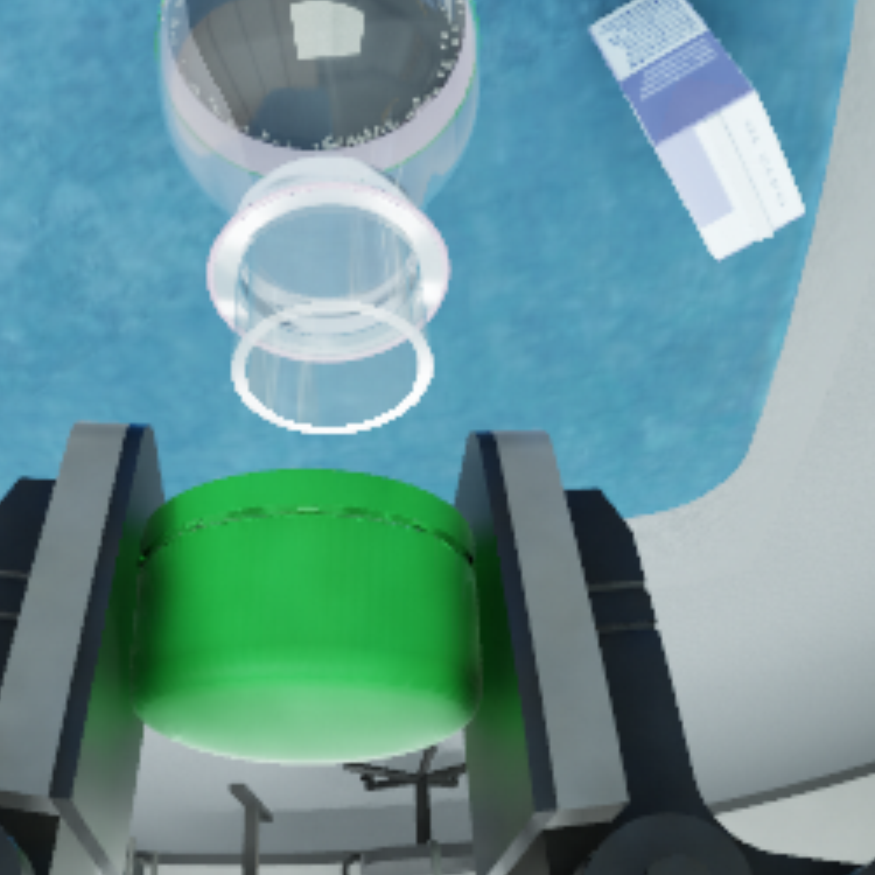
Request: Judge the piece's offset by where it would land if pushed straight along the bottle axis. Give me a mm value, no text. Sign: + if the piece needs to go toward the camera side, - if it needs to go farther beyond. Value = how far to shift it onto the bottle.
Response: -10.5
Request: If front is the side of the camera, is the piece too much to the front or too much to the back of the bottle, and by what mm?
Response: Too much to the front, 10.5 mm.
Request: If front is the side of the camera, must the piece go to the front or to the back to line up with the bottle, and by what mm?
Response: To the back, 10.5 mm.
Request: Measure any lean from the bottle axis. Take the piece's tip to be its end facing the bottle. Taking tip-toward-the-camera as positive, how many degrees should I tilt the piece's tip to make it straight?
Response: -3 degrees
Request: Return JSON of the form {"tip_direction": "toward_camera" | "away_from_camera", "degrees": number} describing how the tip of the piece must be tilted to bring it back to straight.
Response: {"tip_direction": "away_from_camera", "degrees": 3}
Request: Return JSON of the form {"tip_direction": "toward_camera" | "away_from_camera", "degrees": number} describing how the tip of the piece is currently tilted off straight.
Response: {"tip_direction": "toward_camera", "degrees": 3}
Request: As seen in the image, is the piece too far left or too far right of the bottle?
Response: Too far left
